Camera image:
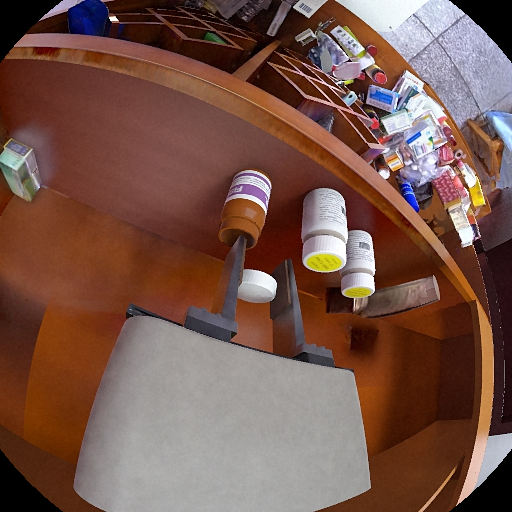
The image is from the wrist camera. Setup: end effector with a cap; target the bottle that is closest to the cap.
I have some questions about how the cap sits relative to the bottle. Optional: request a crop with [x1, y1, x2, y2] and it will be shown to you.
[200, 210, 330, 340]
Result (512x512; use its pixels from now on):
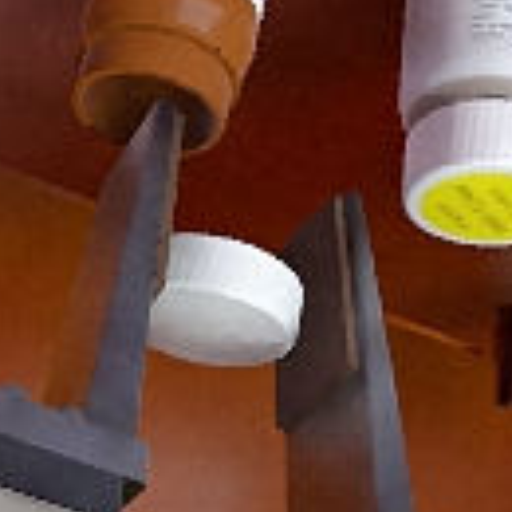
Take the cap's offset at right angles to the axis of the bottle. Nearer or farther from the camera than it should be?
farther
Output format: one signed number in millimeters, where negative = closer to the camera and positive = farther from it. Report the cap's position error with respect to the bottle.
17
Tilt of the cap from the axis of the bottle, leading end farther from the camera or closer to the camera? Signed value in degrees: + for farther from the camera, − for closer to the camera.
+6
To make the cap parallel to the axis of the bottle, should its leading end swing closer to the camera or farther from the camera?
closer
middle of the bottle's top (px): (147, 115)
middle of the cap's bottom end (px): (212, 282)
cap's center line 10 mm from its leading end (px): (203, 326)
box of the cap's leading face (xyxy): [124, 233, 302, 324]
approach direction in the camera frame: [0.17, -0.86, 0.48]
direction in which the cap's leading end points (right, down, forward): [0.18, -0.81, 0.56]
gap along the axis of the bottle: 2.5 cm
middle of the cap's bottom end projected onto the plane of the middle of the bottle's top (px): (233, 177)
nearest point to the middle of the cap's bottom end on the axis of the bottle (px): (118, 227)
